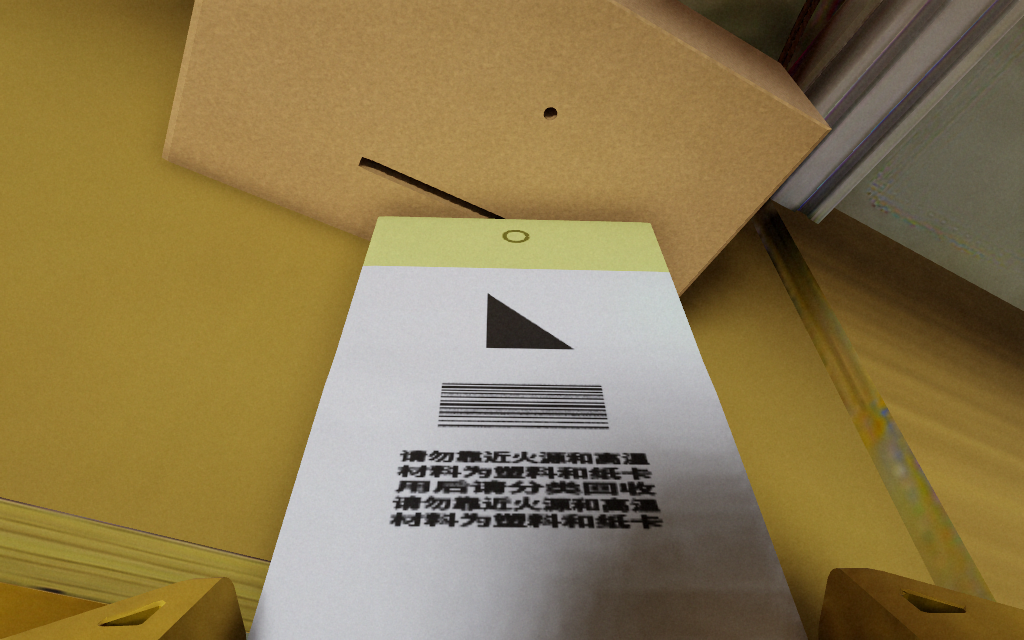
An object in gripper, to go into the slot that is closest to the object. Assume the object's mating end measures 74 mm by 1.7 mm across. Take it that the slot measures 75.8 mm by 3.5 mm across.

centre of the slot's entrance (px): (488, 216)
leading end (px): (515, 220)
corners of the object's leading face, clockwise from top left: (387, 215), (641, 221), (640, 225), (388, 219)
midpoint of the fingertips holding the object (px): (530, 595)
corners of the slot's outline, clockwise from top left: (362, 155), (604, 261), (597, 270), (357, 166)
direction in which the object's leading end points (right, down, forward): [-0.01, -0.60, 0.80]
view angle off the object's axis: 28°
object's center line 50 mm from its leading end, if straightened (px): (519, 349)
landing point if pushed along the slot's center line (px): (514, 207)
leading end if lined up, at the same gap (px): (488, 229)

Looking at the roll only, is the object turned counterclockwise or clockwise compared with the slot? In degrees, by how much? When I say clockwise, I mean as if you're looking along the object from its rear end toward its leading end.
counterclockwise, 26°

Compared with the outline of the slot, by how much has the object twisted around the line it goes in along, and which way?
Anticlockwise, 26°.

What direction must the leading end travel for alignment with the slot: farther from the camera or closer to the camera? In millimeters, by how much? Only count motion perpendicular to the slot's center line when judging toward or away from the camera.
farther, 3.0 mm

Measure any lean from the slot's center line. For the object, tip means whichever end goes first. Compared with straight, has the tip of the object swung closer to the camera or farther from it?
farther

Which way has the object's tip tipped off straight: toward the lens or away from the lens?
Away from the lens, by 5°.

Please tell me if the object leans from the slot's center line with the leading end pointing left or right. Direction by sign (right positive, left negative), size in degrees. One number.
0
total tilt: 6°
